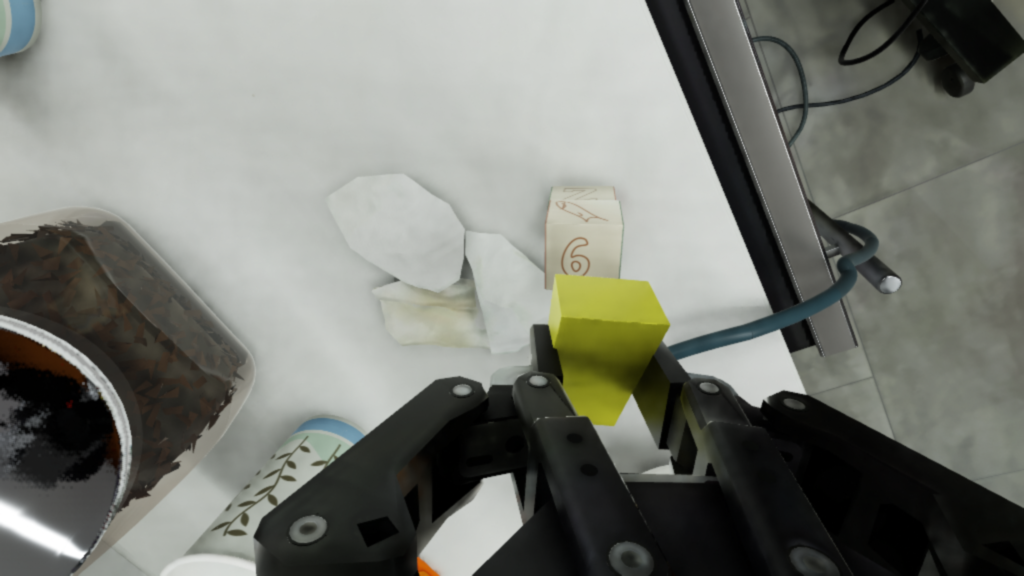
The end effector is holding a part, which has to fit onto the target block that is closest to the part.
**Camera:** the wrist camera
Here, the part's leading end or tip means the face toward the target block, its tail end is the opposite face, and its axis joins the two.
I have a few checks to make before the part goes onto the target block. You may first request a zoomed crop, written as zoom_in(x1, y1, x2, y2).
zoom_in(410, 190, 760, 540)
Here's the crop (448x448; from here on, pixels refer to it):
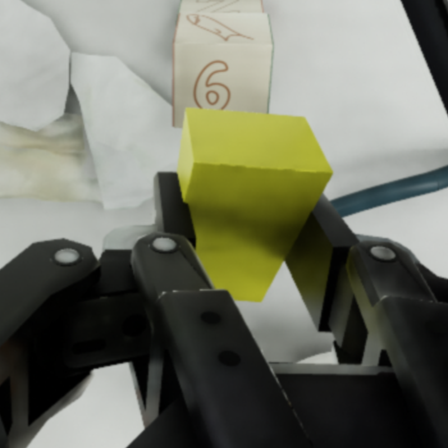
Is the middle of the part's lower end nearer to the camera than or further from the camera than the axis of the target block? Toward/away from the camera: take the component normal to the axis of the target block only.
Further
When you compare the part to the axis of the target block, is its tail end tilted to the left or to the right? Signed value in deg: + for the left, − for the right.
-7
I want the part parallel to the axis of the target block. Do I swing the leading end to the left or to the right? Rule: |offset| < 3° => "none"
Right
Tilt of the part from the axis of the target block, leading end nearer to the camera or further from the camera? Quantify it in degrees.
Further, 1°
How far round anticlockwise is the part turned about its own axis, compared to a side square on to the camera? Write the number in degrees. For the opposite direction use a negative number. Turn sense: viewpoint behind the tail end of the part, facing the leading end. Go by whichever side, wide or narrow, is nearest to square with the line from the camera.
-18
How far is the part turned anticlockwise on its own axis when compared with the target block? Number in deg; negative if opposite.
-6
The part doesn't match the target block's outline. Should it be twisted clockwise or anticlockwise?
anticlockwise
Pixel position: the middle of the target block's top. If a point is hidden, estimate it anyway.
(220, 88)
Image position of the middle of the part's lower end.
(226, 212)
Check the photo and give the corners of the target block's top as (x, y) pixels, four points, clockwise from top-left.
(171, 42), (275, 44), (268, 132), (171, 128)
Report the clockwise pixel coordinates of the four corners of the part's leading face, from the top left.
(185, 106), (305, 116), (261, 301), (159, 294)
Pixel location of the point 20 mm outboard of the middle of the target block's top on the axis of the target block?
(220, 118)
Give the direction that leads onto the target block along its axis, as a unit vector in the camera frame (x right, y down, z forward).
[0.13, -0.48, 0.87]
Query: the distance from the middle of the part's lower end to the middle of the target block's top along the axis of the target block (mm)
41 mm
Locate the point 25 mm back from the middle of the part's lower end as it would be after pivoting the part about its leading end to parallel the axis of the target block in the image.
(226, 275)
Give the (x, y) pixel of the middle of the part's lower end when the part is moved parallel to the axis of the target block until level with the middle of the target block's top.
(227, 136)
